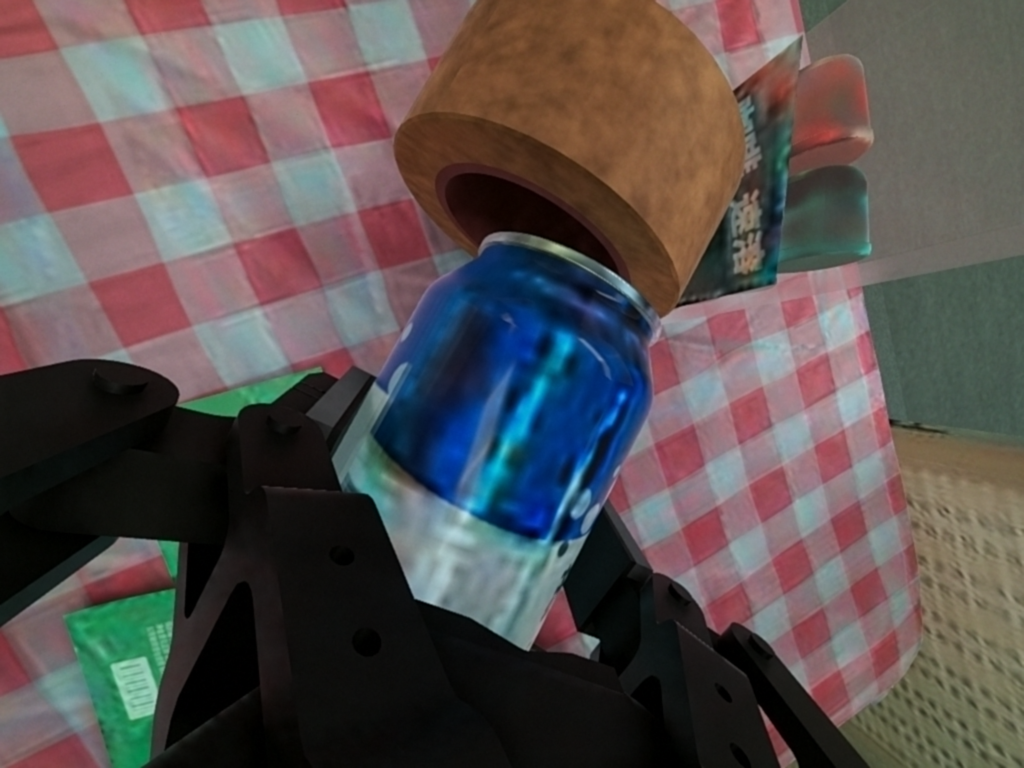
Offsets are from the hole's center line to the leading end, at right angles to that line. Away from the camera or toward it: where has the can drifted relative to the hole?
Toward it
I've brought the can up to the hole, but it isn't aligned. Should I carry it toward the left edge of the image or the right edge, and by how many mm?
The left edge, 17.3 mm
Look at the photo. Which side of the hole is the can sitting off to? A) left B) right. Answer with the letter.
B
